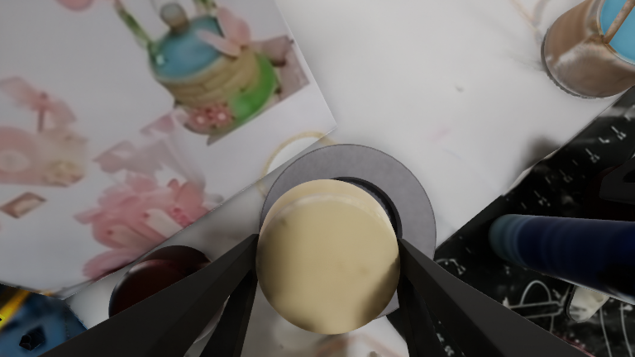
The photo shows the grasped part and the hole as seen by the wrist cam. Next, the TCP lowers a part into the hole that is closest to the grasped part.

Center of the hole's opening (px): [346, 230]
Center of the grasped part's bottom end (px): [326, 245]
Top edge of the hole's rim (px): [346, 175]
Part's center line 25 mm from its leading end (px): [326, 264]
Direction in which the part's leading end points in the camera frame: [0.04, -0.05, 1.00]
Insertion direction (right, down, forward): [0.04, 0.11, 0.99]
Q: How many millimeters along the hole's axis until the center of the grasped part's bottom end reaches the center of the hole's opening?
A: Hard to tell from nearly end-on: probably 19 to 37 mm. A side view would settle it.
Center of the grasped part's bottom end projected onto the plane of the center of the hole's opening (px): [327, 237]
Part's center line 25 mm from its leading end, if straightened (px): [326, 254]
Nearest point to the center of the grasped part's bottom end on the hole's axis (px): [351, 236]
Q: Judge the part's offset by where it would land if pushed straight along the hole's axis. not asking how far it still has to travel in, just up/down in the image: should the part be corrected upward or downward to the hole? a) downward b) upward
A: b
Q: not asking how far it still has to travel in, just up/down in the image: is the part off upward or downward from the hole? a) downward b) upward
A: a
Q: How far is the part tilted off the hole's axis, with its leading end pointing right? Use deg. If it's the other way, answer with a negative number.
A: 0.2
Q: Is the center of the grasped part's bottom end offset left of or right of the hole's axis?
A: Left
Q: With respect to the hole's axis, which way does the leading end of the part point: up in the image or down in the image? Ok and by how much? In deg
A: Up, 9.2 degrees
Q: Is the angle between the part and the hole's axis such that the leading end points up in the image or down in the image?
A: Up
